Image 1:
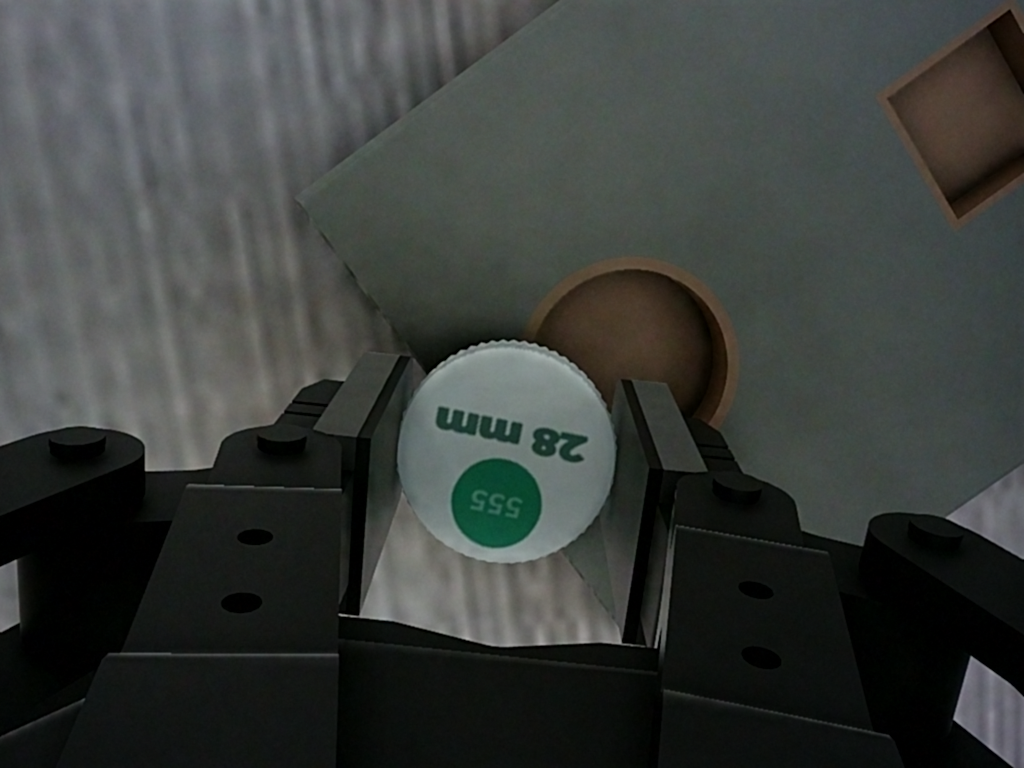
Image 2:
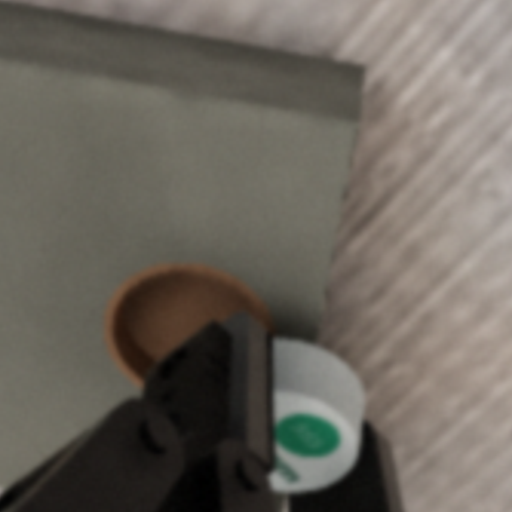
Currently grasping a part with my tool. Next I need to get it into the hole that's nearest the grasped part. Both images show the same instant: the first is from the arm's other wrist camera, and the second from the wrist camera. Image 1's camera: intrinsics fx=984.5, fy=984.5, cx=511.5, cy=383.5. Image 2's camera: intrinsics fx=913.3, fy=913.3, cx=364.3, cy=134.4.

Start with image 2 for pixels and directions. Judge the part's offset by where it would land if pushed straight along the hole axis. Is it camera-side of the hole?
No.
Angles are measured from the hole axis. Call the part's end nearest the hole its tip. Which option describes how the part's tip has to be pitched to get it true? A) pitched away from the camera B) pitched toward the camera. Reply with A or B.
A
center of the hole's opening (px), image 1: (628, 370)
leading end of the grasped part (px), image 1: (507, 443)
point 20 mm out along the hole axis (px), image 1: (659, 398)
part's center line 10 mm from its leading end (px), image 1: (507, 450)
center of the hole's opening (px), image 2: (189, 336)
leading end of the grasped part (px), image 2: (287, 391)
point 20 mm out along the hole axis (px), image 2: (167, 403)
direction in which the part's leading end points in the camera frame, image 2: [0.10, -0.57, 0.82]
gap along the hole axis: 7 mm
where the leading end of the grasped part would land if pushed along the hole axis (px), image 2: (291, 368)
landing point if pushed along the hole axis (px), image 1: (503, 431)
